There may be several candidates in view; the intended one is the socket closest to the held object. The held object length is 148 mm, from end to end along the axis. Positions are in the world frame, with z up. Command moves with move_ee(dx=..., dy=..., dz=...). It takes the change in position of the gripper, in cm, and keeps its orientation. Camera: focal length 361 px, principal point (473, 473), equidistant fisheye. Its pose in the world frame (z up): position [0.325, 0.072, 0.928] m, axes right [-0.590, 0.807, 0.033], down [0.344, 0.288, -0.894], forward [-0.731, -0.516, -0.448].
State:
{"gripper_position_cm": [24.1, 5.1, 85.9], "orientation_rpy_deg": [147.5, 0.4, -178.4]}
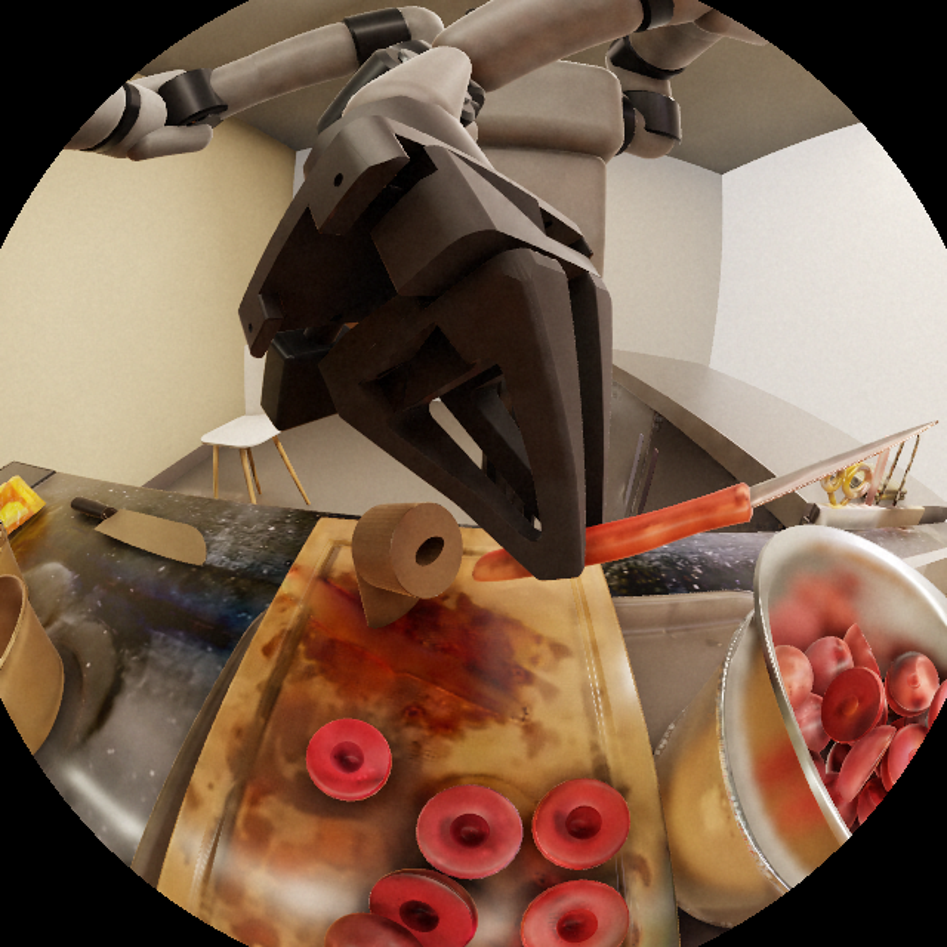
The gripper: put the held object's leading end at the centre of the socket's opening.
move_ee(dx=0.0, dy=-2.6, dz=-0.5)
